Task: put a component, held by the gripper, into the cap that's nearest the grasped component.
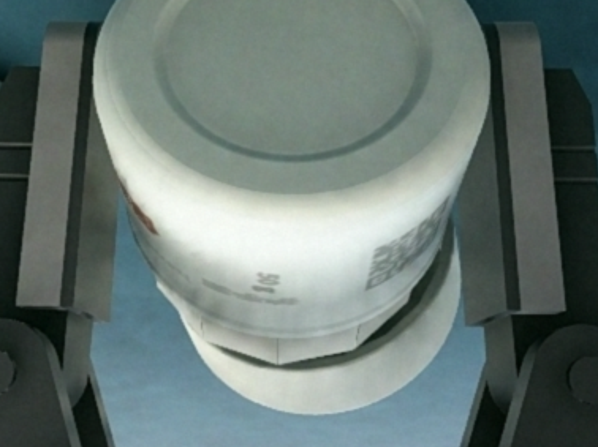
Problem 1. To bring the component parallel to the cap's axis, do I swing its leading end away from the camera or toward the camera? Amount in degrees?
Toward, 6.9 degrees
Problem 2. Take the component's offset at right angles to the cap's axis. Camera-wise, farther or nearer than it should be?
Nearer
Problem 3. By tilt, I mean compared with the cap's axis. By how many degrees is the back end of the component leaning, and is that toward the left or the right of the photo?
9.2°, toward the right.
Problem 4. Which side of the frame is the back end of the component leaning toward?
Right
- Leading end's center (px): (285, 229)
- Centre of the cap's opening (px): (304, 232)
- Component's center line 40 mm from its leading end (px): (289, 88)
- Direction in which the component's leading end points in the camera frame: [0.01, 0.54, 0.84]
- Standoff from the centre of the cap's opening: 6 mm
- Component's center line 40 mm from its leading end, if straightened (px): (233, 74)
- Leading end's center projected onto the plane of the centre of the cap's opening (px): (291, 248)
